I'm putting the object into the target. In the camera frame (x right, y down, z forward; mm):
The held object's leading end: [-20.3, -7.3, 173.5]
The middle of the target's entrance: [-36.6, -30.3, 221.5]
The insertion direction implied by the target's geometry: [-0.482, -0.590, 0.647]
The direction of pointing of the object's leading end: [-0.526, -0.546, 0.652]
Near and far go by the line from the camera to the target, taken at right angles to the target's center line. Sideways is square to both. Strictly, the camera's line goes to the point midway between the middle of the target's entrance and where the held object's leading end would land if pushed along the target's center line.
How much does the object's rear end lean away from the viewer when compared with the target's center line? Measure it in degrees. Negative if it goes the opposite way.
-1
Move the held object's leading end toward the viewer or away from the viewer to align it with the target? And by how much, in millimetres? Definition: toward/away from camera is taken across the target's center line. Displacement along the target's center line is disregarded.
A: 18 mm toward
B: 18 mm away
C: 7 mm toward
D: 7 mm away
B
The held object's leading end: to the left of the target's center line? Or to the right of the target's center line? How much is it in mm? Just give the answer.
Left, 3 mm
